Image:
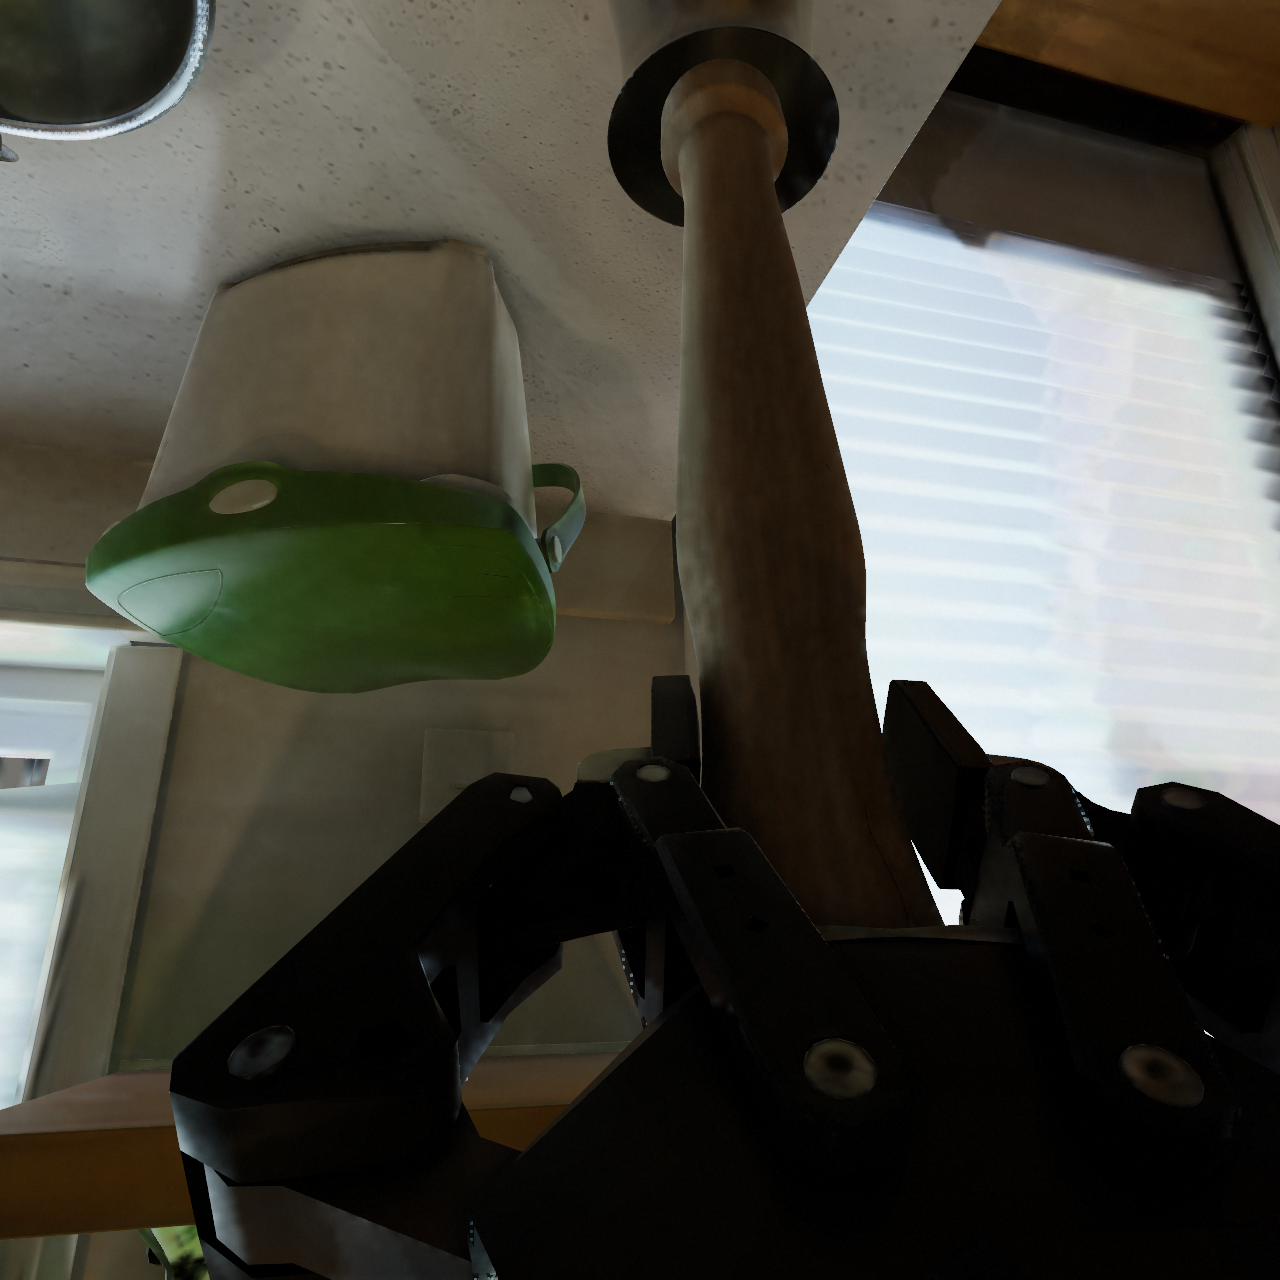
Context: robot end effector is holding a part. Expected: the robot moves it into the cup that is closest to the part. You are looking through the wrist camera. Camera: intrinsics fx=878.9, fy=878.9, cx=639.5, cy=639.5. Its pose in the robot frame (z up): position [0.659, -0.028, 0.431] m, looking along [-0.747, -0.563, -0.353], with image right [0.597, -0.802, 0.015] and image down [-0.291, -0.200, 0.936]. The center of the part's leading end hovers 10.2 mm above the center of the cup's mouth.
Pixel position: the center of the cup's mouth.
(722, 139)

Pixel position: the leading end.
(720, 122)

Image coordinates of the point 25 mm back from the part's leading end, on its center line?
(724, 161)

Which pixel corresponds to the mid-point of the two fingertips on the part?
(779, 725)

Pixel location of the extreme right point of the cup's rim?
(837, 123)

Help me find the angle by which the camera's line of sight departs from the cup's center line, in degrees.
40

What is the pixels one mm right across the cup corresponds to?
2.9

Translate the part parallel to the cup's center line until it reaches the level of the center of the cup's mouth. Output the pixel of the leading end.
(719, 99)

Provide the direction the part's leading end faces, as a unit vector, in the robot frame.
[-0.18, -0.15, -0.97]

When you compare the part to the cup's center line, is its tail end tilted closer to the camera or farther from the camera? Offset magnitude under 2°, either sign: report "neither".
Closer

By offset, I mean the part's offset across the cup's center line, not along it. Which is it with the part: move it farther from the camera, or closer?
Move it farther from the camera, 15.2 mm.

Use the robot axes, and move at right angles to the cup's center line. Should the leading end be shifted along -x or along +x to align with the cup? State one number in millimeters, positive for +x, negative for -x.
-10.5

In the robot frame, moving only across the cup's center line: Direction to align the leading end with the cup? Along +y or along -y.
-y

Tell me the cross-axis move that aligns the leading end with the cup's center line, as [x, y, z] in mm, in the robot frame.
[-10.5, -11.0, 0.0]

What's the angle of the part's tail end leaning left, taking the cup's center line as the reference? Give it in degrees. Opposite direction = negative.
-1
